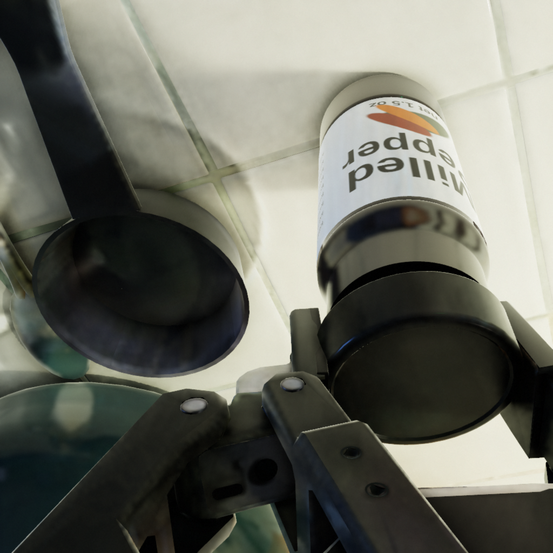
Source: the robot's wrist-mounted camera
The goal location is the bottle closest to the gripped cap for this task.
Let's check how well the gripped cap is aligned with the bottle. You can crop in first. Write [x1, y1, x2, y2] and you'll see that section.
[213, 190, 553, 530]
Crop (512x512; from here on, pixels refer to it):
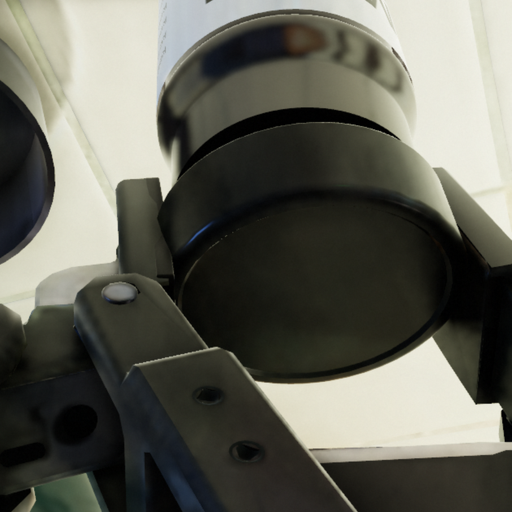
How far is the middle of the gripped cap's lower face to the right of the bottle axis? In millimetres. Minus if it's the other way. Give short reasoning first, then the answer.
Leading end at (297, 228), bottle at (296, 207)
Gap along the axis ≈ 4.3 mm
Pushed straight on, it lands at (294, 209)
Its miss has a component of 2.0 px to the left
Scale that way ≈ 6.43 px/mm
Offset = 2.0 / 6.43 = 0.3 mm
Answer: -0.3
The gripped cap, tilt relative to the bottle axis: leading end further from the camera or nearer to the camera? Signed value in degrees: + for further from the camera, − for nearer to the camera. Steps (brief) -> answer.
Leading end at (297, 228)
10 mm back along its center line: (308, 278)
If it were straight, that would be at (304, 275)
The difference has a component of 3.6 px further from the camera
At about 4.72 px/mm, that's 3.6 / 4.72 = 0.8 mm
Its rear end leans asin(0.8 / 10) = 5° that way, so its leading end points nearer to the camera
Answer: -5
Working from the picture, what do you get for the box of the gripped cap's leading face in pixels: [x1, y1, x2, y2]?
[154, 120, 443, 317]
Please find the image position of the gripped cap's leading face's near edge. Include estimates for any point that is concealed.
(283, 123)
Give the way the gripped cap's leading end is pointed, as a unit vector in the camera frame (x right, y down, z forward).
[-0.01, -0.67, 0.75]
